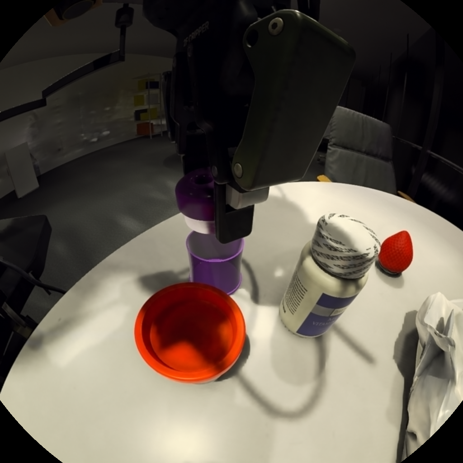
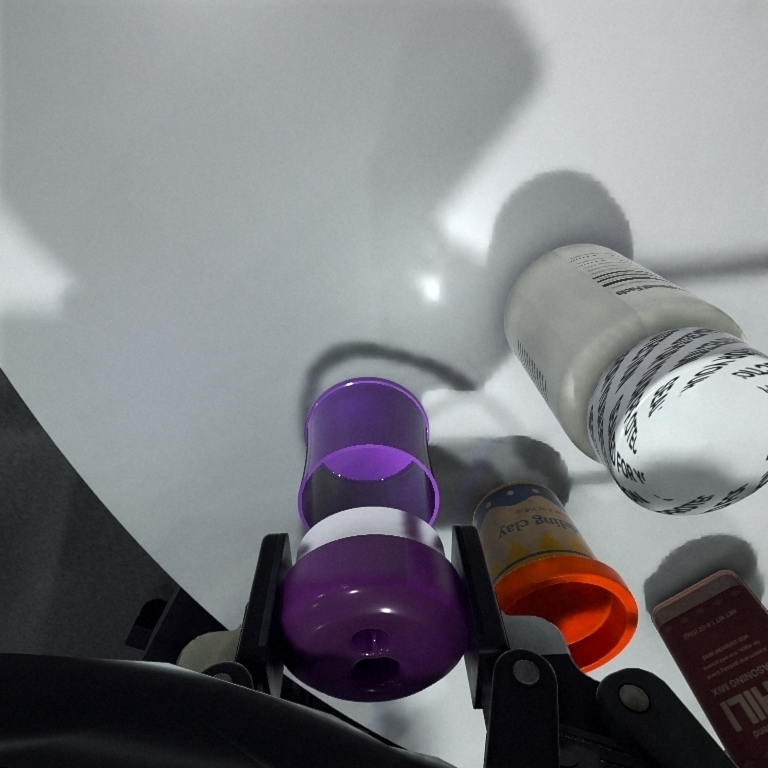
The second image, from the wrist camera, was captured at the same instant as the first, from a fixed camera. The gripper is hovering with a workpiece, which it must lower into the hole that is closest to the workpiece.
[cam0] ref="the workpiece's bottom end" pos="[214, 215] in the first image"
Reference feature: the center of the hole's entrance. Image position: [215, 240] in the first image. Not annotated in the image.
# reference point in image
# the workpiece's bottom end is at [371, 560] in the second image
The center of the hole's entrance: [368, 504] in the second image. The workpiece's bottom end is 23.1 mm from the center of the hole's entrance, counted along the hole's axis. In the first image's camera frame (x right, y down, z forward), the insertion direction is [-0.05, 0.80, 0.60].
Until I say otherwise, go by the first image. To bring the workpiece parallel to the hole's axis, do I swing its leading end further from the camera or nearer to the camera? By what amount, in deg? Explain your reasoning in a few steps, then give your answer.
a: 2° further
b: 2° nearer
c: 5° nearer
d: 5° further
If it were straight, the workpiece would be seen about 58° from end-on
It's seen about 56° from end-on
Its rear end leans 58 - 56 = 2° nearer to the camera, so its leading end points further from the camera
Answer: b
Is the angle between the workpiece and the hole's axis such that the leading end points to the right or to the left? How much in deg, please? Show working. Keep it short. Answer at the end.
Leading end at [214, 215]
20 mm back along its center line: [212, 188]
If it were straight, that would be at [214, 187]
The difference has a component of 2.4 px to the left
At about 1.61 px/mm, that's 2.4 / 1.61 = 1.5 mm
Its rear end leans asin(1.5 / 20) = 4° that way, so its leading end points to the right
Answer: right, 4°
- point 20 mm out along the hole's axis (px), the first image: [214, 218]
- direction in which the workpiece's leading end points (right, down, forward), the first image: [0.02, 0.77, 0.64]
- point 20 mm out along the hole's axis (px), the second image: [369, 551]
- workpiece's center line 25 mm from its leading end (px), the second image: [373, 647]
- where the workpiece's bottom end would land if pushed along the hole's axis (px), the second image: [369, 505]
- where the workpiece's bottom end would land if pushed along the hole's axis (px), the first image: [214, 241]
